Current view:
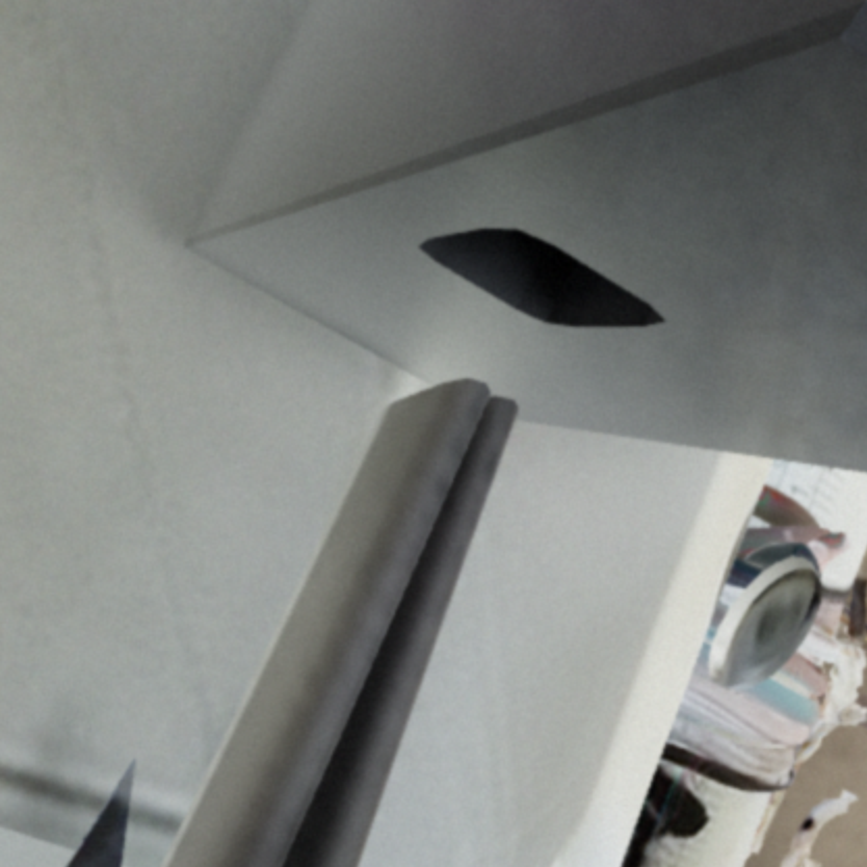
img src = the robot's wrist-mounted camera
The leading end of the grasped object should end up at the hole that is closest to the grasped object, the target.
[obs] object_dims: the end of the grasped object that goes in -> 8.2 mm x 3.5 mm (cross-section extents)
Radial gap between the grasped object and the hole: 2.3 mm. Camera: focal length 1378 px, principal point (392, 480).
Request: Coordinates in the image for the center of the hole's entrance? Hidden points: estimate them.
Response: (533, 281)

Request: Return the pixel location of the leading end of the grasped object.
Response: (446, 408)

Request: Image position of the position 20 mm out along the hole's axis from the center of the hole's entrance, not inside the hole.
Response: (323, 703)

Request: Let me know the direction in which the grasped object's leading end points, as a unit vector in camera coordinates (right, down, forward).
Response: [0.37, -0.88, 0.28]

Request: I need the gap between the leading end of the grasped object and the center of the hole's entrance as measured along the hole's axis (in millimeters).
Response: 8

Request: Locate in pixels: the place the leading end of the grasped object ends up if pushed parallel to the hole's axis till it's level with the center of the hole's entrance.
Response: (537, 226)

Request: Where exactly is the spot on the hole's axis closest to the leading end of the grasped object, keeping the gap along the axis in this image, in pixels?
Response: (455, 438)

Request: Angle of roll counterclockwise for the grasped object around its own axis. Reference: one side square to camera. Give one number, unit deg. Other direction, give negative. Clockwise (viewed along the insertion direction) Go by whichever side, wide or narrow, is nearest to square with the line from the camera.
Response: -21

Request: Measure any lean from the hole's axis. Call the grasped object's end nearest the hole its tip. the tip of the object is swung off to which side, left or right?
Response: left

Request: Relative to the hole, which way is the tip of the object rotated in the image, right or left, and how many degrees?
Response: Left, 4 degrees

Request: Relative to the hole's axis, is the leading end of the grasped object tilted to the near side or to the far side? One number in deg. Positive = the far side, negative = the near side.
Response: 13

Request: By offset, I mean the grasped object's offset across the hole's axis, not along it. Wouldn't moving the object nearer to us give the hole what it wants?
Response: No

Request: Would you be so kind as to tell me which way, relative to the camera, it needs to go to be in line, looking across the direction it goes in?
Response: Away from the camera

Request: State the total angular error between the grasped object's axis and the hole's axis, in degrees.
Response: 13
